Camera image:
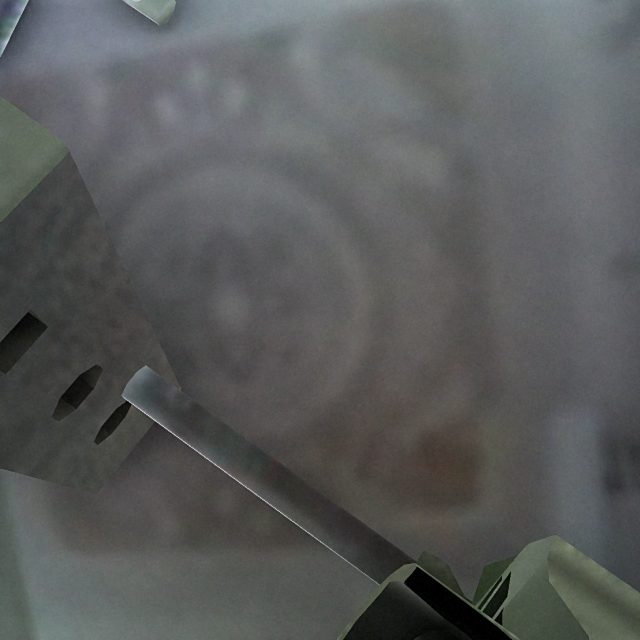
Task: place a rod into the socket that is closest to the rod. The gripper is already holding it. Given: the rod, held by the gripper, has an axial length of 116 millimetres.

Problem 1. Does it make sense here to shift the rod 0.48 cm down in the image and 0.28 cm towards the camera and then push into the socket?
Yes. It's already straight, so go ahead.
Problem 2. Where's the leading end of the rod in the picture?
[134, 381]
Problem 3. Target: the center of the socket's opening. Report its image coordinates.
[78, 392]
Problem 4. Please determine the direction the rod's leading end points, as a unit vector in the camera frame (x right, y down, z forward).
[-0.82, -0.57, 0.10]
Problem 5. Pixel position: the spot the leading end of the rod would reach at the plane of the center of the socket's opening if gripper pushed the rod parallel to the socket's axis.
[111, 363]
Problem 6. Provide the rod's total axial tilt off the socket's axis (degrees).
0.8
